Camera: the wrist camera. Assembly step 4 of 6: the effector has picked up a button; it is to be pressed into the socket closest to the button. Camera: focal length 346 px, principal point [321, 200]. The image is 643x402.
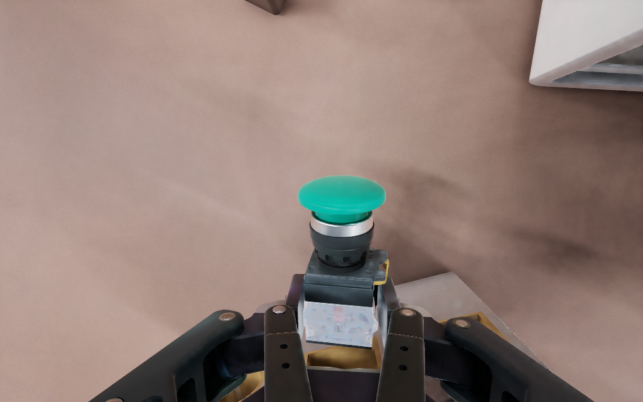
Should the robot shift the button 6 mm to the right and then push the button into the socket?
Not yet. That move goes the wrong way. Swing the button's rear end 12.4° to the left and 17.5° further from the camera, pivoting on its leading end. Roll it 8.7° anticlockwise, as seen from its rear end. Move the button 6 mm to the left. Then slide it straight in.
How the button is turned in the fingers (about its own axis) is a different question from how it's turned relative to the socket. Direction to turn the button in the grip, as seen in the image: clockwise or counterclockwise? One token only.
counterclockwise
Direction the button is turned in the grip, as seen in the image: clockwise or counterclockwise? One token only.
clockwise
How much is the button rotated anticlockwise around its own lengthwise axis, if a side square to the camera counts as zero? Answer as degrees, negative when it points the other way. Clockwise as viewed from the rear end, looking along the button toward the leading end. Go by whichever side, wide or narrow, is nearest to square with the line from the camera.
-6.4
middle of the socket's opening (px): [340, 362]
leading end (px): [341, 327]
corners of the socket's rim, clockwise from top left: [308, 354], [372, 338], [378, 371], [302, 388]
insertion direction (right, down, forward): [0.27, 0.96, 0.10]
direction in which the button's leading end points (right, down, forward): [0.02, 0.93, 0.38]
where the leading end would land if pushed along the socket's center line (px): [350, 358]
